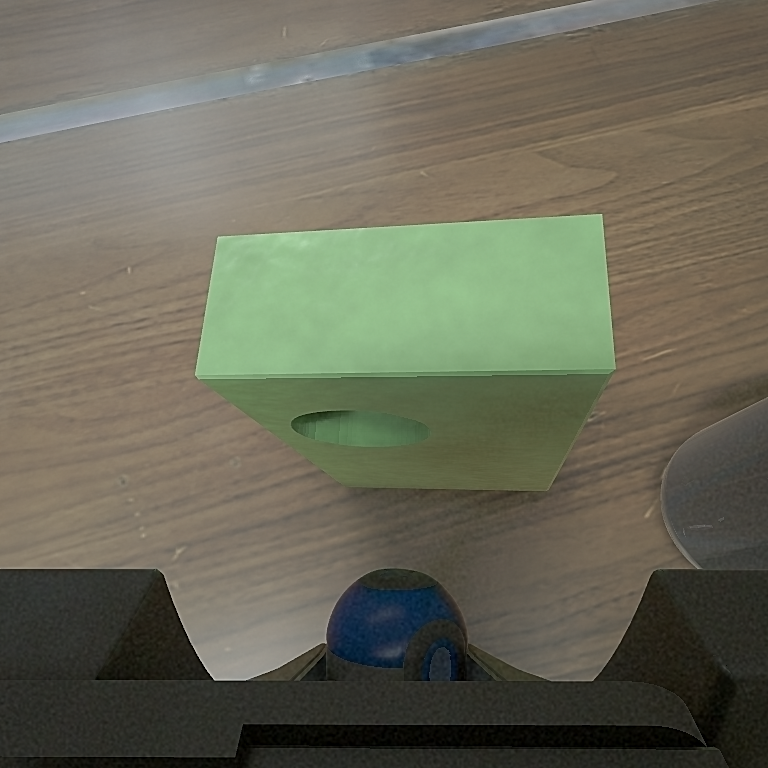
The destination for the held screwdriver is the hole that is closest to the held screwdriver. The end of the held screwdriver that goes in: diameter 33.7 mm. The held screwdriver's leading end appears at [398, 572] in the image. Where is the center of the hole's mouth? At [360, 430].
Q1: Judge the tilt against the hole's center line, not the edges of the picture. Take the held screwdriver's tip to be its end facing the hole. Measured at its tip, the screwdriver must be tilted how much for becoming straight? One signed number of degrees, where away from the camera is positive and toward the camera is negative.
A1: +14°
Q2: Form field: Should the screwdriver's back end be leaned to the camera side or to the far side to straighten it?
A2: The back end should be leaned 14° to the camera side.
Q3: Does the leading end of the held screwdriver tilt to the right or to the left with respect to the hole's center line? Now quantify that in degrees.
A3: left, 1°
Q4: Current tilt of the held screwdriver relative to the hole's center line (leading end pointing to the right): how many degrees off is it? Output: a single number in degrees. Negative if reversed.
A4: -1
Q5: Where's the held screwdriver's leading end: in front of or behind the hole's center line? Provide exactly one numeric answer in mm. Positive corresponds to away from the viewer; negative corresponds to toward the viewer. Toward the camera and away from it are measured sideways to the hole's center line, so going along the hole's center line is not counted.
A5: 4
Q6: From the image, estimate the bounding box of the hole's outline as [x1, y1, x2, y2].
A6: [290, 410, 430, 446]
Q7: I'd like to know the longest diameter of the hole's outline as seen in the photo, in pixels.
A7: 140 px
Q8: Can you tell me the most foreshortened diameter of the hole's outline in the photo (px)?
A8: 36 px
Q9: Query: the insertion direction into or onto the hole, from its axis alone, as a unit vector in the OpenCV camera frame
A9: [0.05, -0.94, 0.33]
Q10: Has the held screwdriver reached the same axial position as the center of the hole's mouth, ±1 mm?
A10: no
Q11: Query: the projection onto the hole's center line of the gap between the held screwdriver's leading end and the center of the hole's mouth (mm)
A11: 34 mm
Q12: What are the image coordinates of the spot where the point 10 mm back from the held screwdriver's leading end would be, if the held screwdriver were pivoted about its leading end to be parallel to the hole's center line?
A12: [396, 616]
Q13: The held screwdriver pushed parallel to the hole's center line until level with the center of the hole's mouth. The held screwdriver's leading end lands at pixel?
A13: [403, 436]
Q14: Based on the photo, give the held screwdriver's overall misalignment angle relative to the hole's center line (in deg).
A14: 14°
